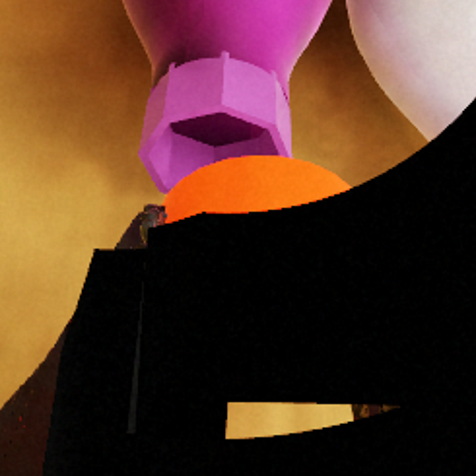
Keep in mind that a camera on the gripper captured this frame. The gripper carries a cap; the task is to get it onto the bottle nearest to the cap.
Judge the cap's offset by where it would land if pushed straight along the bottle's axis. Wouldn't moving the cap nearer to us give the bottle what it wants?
No

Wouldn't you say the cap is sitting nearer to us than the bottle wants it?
Yes

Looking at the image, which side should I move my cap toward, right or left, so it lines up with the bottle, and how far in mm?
Left, 7.4 mm

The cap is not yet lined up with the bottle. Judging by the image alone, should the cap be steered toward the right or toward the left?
Toward the left

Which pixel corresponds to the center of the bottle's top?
[215, 159]

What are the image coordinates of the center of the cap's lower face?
[261, 224]

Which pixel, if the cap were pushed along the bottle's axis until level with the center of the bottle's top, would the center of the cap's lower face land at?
[261, 152]
